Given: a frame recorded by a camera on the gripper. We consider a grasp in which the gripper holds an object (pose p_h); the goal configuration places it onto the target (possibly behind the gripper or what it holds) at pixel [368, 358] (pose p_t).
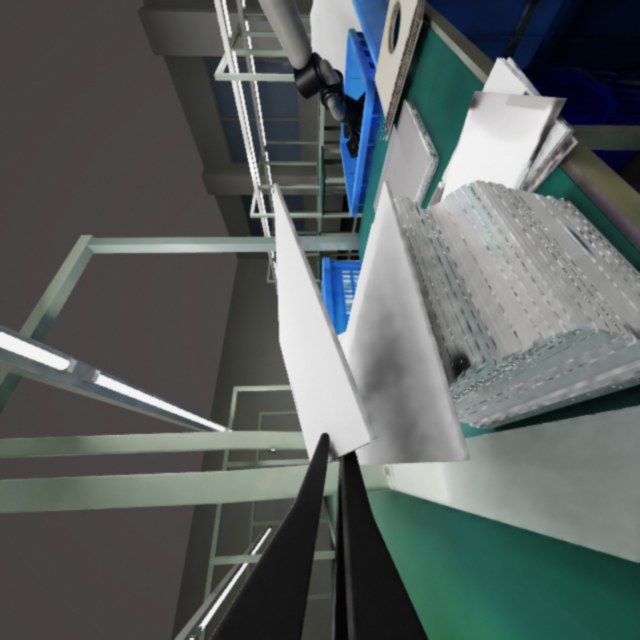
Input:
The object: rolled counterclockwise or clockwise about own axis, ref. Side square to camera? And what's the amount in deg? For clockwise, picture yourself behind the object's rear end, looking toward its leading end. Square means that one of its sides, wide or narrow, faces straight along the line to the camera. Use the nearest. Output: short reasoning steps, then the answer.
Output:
Across its leading end, its midline runs from (280, 290) to (330, 462)
Square to the camera, that would run from (281, 274) to (322, 456)
So it's rolled about 22° counterclockwise
=> 22° counterclockwise
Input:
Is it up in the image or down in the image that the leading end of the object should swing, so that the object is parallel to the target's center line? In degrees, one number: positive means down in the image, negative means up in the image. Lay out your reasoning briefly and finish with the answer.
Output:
Leading end at (300, 360)
10 mm back along its center line: (284, 364)
If it were straight, that would be at (283, 361)
The difference has a component of 3.5 px down in the image
At about 1.71 px/mm, that's 3.5 / 1.71 = 2.0 mm
Its rear end leans asin(2.0 / 10) = 12° that way, so its leading end points up in the image
=> 12
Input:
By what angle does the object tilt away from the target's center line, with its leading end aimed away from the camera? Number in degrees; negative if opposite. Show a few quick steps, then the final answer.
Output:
If it were straight, the object would be seen about 93° from end-on
It's seen about 81° from end-on
Its rear end leans 93 - 81 = 12° closer to the camera, so its leading end points farther from the camera
=> 12
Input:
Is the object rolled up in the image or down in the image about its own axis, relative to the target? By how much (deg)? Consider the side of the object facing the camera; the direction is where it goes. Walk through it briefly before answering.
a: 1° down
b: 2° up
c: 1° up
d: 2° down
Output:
Across its leading end, its midline runs from (280, 290) to (330, 462)
Matched to the target, that would run from (280, 289) to (329, 462)
So it's rolled about 2° up in the image
=> b
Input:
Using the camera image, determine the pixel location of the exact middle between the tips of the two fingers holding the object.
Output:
(335, 441)
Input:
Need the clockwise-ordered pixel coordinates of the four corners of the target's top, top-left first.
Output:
(383, 178), (463, 463), (358, 465), (346, 334)
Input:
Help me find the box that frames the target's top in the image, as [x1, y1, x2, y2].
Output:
[346, 178, 463, 465]
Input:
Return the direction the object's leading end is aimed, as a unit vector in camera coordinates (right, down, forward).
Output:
[0.95, -0.19, 0.26]
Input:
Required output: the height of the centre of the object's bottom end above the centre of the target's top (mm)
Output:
40.5
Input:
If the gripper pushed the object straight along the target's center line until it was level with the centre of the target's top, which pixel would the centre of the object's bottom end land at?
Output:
(367, 359)
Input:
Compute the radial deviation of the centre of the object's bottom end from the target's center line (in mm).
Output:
0.6
